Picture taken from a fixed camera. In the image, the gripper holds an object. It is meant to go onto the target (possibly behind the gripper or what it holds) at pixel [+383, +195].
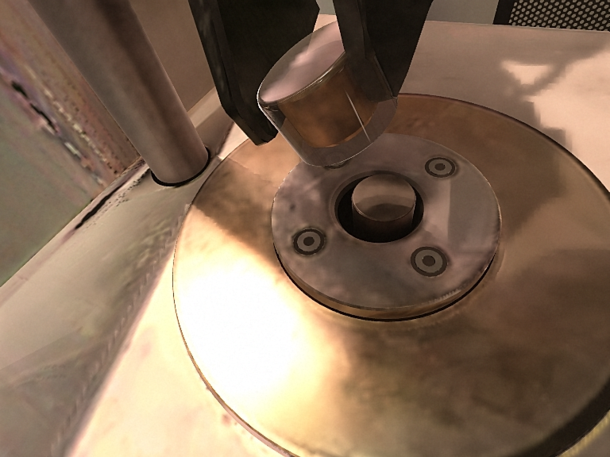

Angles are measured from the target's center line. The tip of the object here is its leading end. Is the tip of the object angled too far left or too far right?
Too far right
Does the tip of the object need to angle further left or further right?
Further left
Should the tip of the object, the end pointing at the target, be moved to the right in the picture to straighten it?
No
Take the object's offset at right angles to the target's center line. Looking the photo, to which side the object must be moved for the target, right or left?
Right
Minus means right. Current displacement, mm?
9 mm
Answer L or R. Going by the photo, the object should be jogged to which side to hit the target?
R
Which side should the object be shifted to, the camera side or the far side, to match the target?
The far side, 3 mm.
